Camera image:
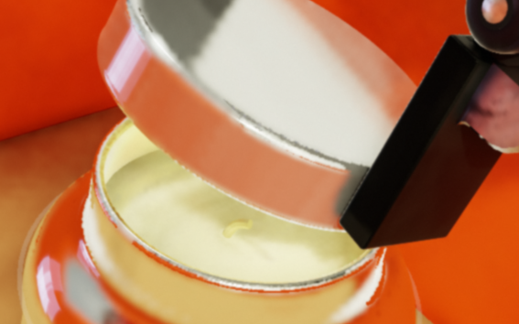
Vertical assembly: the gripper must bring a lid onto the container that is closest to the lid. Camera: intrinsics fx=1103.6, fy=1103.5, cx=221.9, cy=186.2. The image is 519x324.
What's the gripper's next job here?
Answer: Swing the lid's upper end 17° to the left and 8° toward the viewer, pivoting on its lower end. Then slide it straight on.
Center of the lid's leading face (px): (256, 114)
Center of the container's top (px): (245, 180)
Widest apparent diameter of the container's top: 306 px
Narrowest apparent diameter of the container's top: 188 px
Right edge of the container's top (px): (396, 213)
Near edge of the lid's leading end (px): (243, 206)
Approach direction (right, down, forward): [-0.16, 0.77, 0.62]
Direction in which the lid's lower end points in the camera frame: [-0.45, 0.74, 0.50]
